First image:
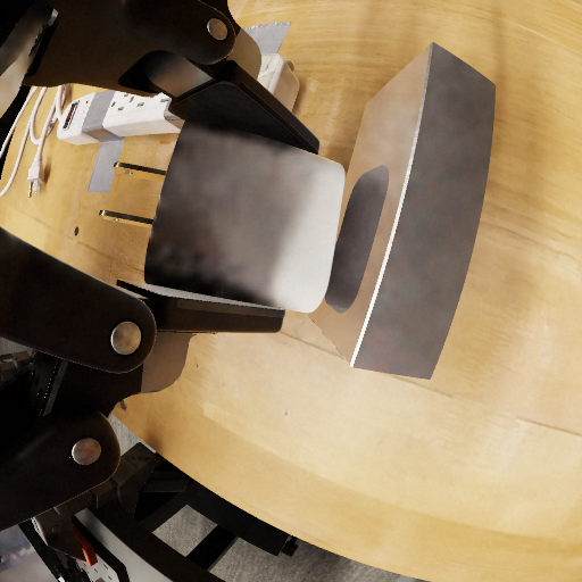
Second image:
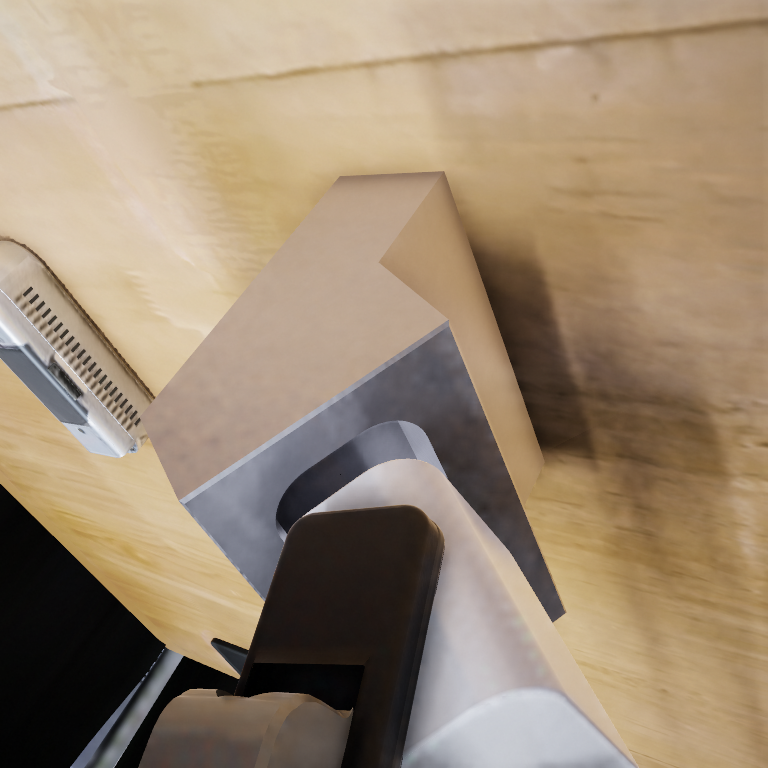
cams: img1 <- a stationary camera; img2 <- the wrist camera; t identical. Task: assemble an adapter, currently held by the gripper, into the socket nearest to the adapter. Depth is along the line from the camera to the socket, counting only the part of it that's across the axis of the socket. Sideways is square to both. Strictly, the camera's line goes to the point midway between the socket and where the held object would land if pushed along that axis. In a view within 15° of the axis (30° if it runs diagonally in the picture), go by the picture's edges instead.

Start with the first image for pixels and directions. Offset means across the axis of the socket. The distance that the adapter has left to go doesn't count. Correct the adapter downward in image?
No
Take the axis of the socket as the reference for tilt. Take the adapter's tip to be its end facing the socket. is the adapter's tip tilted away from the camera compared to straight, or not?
yes
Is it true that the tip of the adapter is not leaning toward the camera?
Yes
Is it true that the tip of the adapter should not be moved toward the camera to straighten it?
No
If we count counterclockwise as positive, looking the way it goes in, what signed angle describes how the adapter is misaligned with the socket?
10°
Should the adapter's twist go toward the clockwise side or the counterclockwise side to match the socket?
clockwise
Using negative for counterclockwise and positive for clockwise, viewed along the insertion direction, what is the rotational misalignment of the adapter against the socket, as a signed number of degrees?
-10°
